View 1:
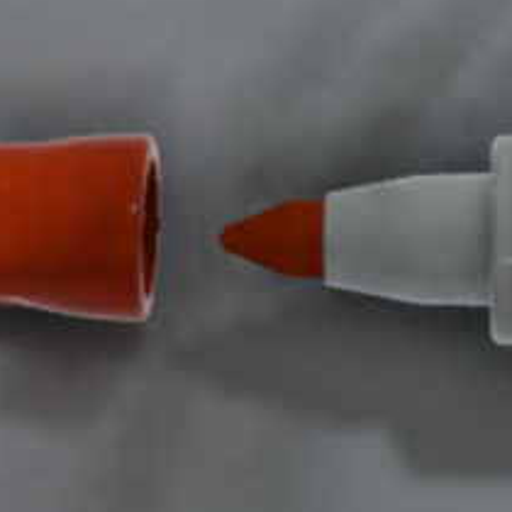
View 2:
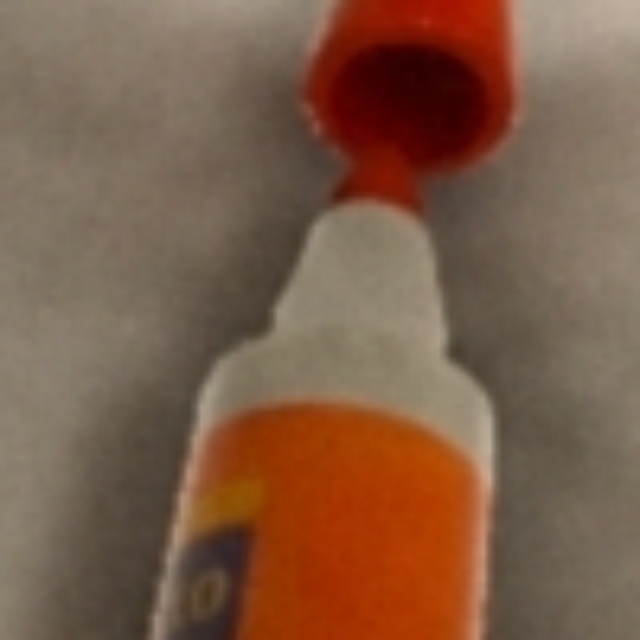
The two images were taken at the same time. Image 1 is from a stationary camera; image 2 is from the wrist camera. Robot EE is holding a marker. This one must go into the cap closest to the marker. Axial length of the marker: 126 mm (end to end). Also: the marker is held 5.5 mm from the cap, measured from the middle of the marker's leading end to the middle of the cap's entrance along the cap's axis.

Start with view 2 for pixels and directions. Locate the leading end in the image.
(385, 145)
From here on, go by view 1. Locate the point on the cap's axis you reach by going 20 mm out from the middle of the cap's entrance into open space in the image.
(402, 235)
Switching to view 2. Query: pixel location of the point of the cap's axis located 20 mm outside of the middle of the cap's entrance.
(374, 337)
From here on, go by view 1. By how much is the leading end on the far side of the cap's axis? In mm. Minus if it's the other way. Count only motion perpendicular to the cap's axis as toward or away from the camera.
-1.8
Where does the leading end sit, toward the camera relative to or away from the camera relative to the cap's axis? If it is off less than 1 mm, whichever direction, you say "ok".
toward
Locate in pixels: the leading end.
(217, 238)
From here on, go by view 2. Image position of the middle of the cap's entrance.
(409, 106)
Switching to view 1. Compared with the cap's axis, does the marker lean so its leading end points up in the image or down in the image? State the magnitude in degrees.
down, 1 degree
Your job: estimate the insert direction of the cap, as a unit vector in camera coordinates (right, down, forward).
[-1.00, -0.03, -0.02]
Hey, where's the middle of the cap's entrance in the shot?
(150, 228)
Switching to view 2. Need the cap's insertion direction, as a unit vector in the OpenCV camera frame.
[0.14, -0.81, 0.57]
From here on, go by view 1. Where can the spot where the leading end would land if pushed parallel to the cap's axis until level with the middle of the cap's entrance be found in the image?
(147, 236)
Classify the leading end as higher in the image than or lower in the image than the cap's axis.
lower
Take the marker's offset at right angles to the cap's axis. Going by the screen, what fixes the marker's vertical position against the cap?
Bring it higher
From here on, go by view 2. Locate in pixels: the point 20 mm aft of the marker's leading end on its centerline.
(352, 389)
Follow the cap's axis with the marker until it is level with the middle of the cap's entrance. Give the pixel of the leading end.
(394, 87)
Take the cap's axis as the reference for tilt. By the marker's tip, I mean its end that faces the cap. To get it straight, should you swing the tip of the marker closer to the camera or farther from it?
closer
